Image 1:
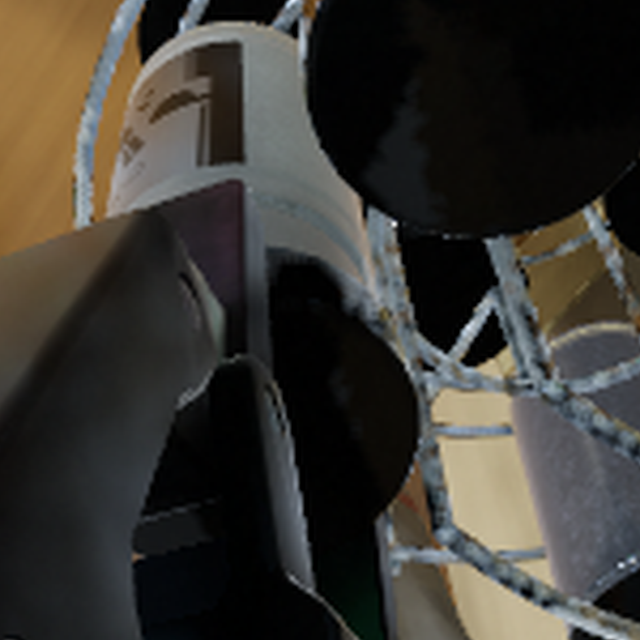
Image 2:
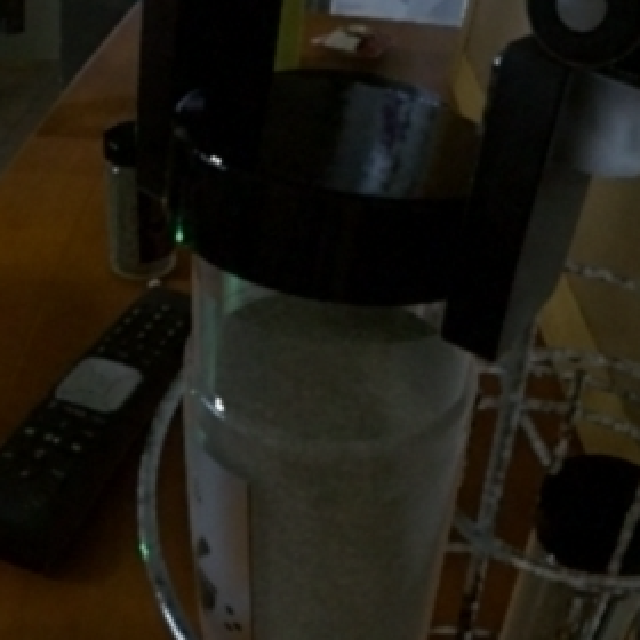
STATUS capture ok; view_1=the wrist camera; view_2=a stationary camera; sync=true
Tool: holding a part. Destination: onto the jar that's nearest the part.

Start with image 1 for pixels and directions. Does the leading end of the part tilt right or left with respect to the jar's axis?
left
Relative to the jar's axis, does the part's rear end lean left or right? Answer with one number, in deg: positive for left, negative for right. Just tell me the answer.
-5
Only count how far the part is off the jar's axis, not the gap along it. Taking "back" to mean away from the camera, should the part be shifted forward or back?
back
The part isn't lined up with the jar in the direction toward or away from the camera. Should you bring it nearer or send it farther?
Farther
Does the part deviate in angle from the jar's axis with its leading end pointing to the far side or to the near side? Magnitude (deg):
0°
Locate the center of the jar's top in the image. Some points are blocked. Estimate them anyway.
(235, 323)
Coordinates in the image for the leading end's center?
(235, 391)
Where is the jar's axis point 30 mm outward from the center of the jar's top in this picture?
(234, 455)
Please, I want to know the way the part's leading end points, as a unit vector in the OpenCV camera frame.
[-0.08, -0.54, 0.84]
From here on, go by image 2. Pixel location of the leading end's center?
(335, 219)
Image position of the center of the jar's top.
(332, 348)
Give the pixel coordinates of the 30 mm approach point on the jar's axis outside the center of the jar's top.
(351, 151)
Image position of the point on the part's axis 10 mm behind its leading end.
(348, 148)
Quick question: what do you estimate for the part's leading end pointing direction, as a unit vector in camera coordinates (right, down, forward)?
[-0.24, 0.86, 0.45]
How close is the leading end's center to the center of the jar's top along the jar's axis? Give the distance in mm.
19.4 mm
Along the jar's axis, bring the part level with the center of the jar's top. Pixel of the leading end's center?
(324, 340)
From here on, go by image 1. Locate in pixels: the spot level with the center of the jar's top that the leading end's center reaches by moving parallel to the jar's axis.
(236, 310)
